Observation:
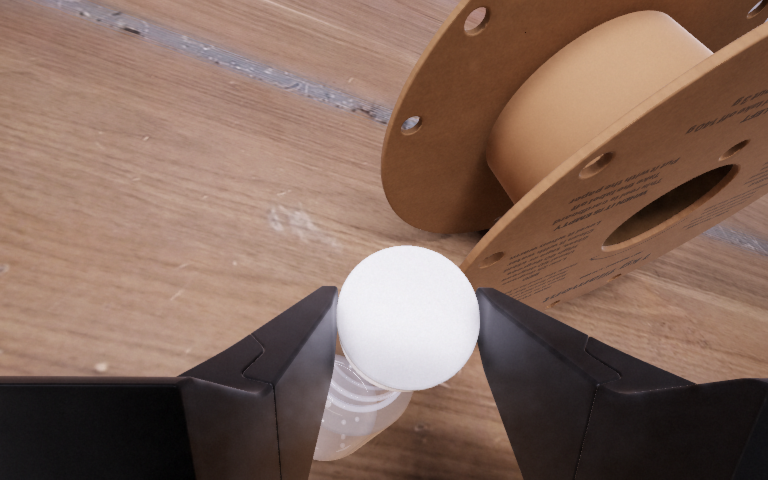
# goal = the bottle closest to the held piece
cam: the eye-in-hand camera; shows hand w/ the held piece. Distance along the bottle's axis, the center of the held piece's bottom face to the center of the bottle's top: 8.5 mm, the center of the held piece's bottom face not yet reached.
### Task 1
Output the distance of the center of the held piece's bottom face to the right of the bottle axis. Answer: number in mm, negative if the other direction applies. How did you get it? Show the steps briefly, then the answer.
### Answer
Lower end at [401, 324], bottle at [374, 337]
Gap along the axis ≈ 8.5 mm
Pushed straight on, it lands at [392, 335]
Its miss has a component of 18.0 px to the right
Scale that way ≈ 3.19 px/mm
Offset = 18.0 / 3.19 = 5.6 mm
Answer: 5.6
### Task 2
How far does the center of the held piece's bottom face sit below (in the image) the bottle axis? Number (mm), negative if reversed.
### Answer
-1.3
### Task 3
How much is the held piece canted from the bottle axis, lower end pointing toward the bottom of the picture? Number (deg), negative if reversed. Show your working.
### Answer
Lower end at [401, 324]
10 mm back along its center line: [405, 318]
If it were straight, that would be at [413, 309]
The difference has a component of 9.4 px toward the bottom of the picture
At about 3.4 px/mm, that's 9.4 / 3.4 = 2.8 mm
Its tail end leans asin(2.8 / 10) = 16° that way, so its lower end points toward the top of the picture
Answer: -16
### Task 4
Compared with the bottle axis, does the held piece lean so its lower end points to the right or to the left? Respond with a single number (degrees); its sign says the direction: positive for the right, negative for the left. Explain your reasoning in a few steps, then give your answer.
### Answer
Lower end at [401, 324]
10 mm back along its center line: [405, 318]
If it were straight, that would be at [413, 309]
The difference has a component of 7.9 px to the left
At about 3.54 px/mm, that's 7.9 / 3.54 = 2.2 mm
Its tail end leans asin(2.2 / 10) = 13° that way, so its lower end points to the right
Answer: 13
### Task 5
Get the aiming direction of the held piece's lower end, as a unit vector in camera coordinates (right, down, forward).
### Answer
[-0.06, 0.34, 0.94]
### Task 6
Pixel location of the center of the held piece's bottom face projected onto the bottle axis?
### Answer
[383, 326]
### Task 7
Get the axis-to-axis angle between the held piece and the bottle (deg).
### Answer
21°
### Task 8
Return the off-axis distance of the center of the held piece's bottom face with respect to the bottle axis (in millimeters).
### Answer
5.8 mm
